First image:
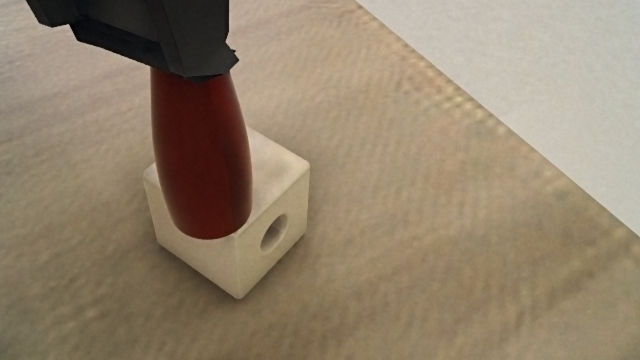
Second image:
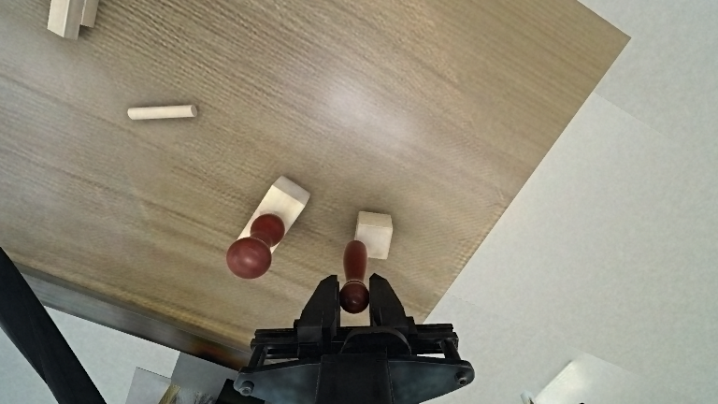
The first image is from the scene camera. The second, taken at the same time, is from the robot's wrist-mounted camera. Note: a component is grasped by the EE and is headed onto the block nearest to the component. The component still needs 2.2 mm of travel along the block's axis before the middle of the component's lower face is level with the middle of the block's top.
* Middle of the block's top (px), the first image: (227, 166)
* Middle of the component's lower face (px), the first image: (211, 209)
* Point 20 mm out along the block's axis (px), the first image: (224, 103)
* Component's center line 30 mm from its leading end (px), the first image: (195, 105)
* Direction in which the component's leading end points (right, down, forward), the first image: [-0.02, 0.68, 0.73]
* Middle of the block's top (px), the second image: (372, 242)
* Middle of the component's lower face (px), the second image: (355, 249)
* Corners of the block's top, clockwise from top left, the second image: (358, 224), (393, 228), (387, 260), (353, 256)
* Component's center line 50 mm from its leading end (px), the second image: (354, 284)
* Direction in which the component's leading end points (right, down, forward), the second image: [0.00, -0.29, 0.96]
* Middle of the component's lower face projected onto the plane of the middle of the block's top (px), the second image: (355, 248)
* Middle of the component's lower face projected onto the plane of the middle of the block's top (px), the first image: (212, 215)
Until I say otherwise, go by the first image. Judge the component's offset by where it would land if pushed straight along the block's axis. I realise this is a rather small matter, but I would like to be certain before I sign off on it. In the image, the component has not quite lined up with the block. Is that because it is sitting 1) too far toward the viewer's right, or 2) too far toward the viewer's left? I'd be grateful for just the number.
2
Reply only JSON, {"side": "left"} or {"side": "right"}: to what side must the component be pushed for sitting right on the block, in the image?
{"side": "right"}
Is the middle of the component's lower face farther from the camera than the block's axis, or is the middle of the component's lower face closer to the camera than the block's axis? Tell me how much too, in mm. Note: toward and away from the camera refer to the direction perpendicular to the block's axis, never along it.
Closer, 14.6 mm
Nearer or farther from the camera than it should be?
nearer
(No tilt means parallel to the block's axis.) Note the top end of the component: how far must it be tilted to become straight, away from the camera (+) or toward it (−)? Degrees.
-2°
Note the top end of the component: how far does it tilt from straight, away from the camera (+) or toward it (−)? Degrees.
2°
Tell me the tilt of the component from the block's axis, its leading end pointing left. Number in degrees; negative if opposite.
-3
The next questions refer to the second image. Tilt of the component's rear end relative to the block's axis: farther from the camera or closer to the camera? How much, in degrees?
Closer, 3°
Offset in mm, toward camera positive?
-4.7 mm
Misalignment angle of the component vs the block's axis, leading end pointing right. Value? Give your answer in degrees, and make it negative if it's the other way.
0
